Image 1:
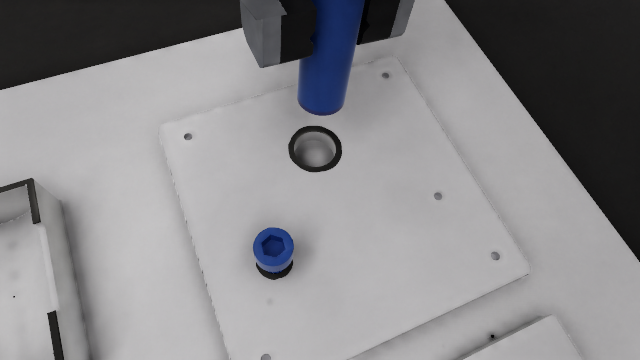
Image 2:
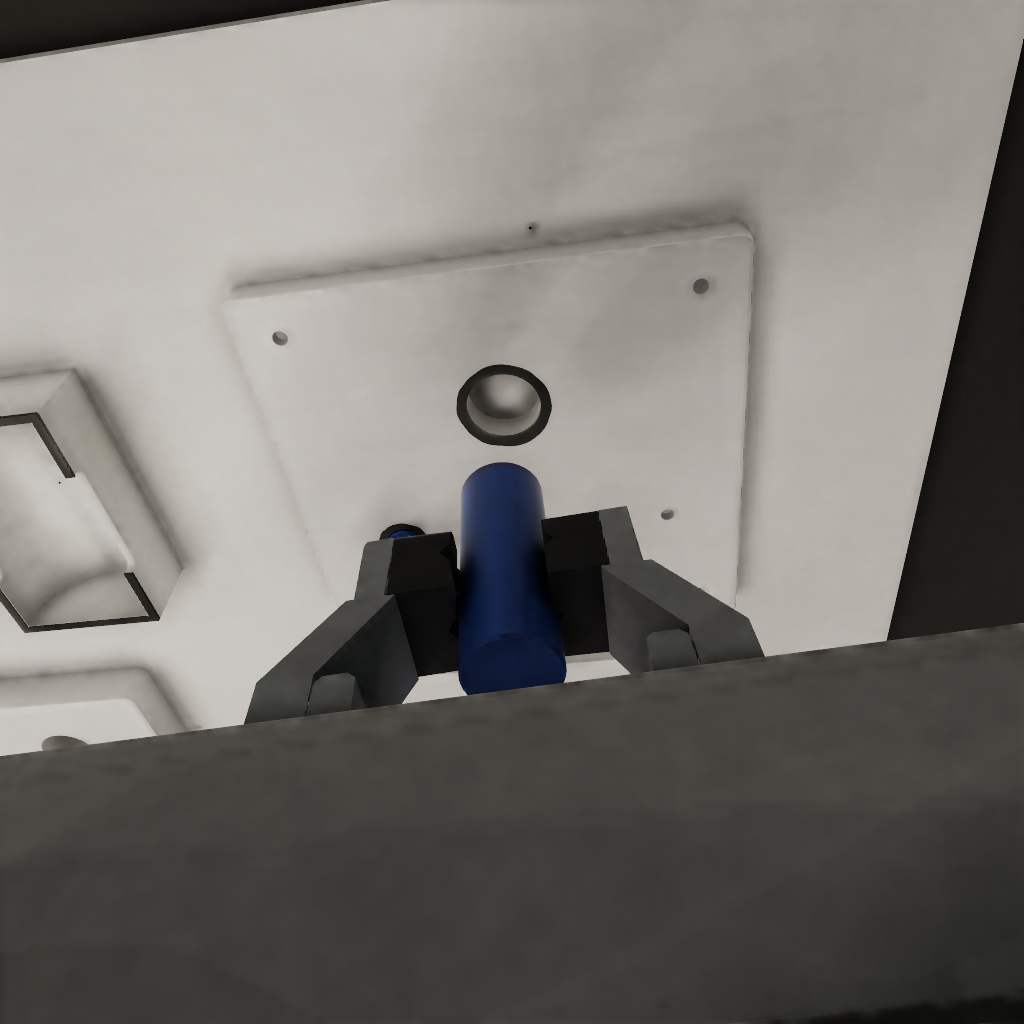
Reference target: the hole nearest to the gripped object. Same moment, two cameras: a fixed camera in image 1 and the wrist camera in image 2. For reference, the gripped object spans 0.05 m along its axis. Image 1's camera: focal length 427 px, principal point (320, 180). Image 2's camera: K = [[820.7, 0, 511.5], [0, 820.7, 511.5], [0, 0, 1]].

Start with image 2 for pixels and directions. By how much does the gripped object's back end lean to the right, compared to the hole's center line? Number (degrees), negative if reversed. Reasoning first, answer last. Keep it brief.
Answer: Leading end at (501, 495)
30 mm back along its center line: (507, 592)
If it were straight, that would be at (498, 605)
The difference has a component of 8.3 px to the right
At about 5.89 px/mm, that's 8.3 / 5.89 = 1.4 mm
Its back end leans asin(1.4 / 30) = 3° that way, so its leading end points to the left
Final answer: +3

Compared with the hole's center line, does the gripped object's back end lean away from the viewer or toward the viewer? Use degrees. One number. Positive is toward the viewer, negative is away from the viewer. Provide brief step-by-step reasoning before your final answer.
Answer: Leading end at (501, 495)
30 mm back along its center line: (507, 592)
If it were straight, that would be at (498, 605)
The difference has a component of 12.7 px toward the viewer
At about 4.13 px/mm, that's 12.7 / 4.13 = 3.1 mm
Its back end leans asin(3.1 / 30) = 6° that way, so its leading end points away from the viewer
Final answer: +6

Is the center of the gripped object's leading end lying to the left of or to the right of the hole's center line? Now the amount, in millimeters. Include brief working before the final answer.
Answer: Leading end at (501, 495), hole at (503, 406)
Gap along the axis ≈ 33.1 mm
Pushed straight in, it lands at (504, 406)
Its miss has a component of 0.4 px to the right
Scale that way ≈ 4.35 px/mm
Offset = 0.4 / 4.35 = 0.1 mm
Final answer: 0.1 mm right
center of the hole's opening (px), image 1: (315, 148)
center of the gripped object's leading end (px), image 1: (320, 98)
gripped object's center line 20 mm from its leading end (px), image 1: (326, 52)
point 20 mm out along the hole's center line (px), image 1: (318, 120)
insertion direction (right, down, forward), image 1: [-0.07, 0.44, 0.90]
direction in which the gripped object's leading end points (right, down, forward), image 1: [-0.09, 0.53, 0.84]
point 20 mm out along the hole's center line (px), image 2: (502, 458)
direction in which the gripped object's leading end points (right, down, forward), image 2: [-0.04, -0.56, 0.83]
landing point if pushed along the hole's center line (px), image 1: (315, 147)

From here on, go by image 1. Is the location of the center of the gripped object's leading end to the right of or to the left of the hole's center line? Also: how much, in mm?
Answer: 0.0 mm
